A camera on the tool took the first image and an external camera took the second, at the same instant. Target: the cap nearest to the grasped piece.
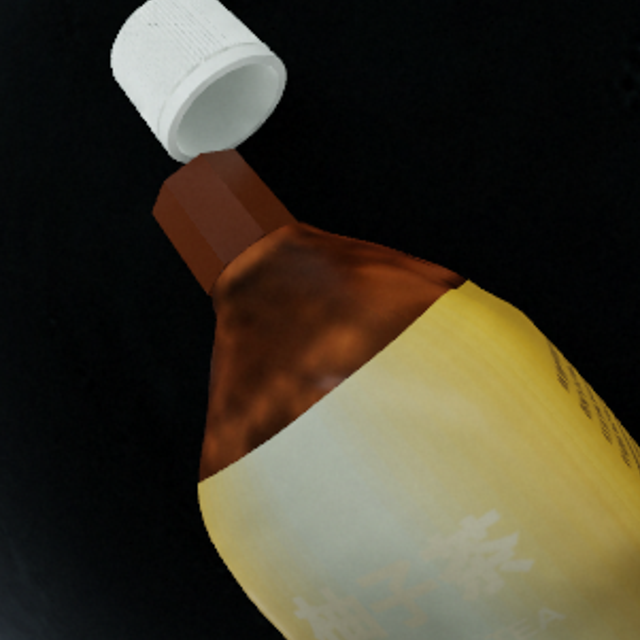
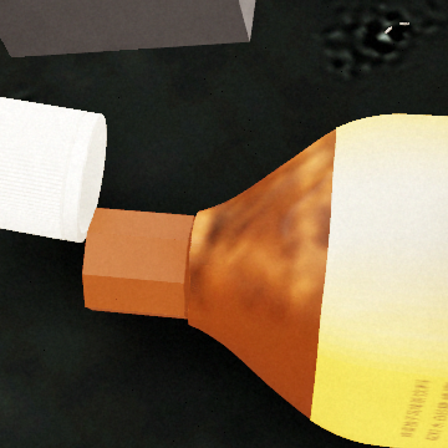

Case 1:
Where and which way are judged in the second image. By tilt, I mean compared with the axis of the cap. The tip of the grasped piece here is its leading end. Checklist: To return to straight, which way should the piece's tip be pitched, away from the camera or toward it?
The tip should be pitched 3° toward the camera.

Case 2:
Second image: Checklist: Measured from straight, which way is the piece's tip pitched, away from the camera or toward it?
The tip is pitched 3° away from the camera.

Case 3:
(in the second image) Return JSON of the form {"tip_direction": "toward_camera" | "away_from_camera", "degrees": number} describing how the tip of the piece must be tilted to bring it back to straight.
{"tip_direction": "toward_camera", "degrees": 3}

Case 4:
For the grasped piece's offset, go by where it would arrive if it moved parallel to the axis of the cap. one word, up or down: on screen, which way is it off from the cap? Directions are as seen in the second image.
down

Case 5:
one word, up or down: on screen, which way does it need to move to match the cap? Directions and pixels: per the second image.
up

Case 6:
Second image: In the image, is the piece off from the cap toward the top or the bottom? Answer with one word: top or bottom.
bottom

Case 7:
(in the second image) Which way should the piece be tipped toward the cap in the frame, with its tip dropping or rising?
rising

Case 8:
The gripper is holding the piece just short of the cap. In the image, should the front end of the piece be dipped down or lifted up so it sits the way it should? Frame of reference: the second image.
up

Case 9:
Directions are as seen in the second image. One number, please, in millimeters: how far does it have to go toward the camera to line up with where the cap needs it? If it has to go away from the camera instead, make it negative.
-4.2 mm
